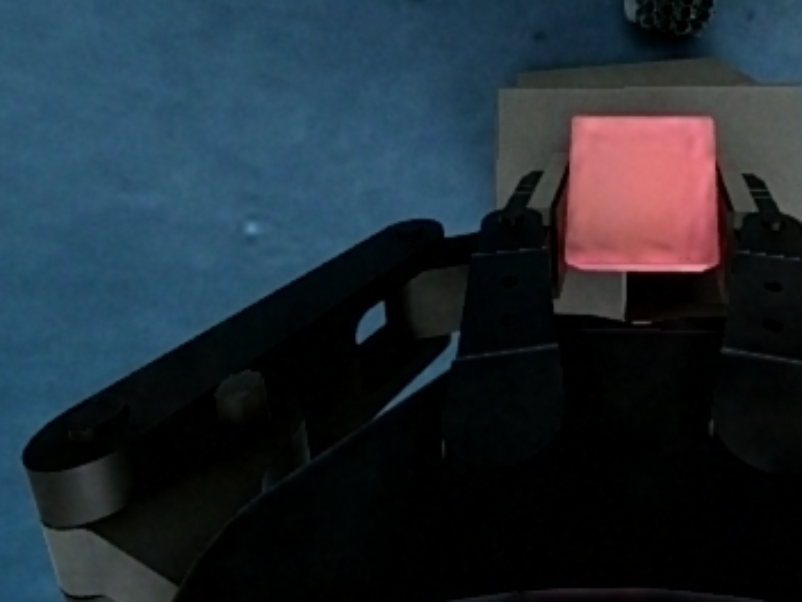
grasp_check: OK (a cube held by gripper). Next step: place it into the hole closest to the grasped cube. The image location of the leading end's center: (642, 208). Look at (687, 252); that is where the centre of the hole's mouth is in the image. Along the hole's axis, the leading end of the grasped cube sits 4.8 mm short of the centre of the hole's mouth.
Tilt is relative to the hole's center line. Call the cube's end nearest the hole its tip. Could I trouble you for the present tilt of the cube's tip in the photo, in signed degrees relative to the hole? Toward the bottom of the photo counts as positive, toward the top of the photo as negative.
+13°
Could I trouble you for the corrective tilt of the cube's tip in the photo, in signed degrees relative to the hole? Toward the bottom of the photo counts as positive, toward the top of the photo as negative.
-13°
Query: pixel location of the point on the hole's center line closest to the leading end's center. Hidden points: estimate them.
(688, 255)
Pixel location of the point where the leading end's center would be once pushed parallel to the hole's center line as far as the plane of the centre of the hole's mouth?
(642, 206)
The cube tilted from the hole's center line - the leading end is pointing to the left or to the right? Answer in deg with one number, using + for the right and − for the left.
-1
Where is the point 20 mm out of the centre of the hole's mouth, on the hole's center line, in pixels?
(692, 265)
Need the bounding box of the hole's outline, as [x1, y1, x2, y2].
[621, 185, 755, 321]
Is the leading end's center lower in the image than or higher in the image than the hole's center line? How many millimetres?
higher, 14 mm
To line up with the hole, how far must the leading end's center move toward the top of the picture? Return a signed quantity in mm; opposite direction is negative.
-14
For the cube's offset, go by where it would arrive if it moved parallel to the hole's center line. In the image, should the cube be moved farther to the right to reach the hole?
Yes
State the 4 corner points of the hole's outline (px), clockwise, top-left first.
(621, 187), (750, 185), (755, 321), (622, 321)
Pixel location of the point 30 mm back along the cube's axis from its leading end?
(642, 190)
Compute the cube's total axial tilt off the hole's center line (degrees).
13 deg
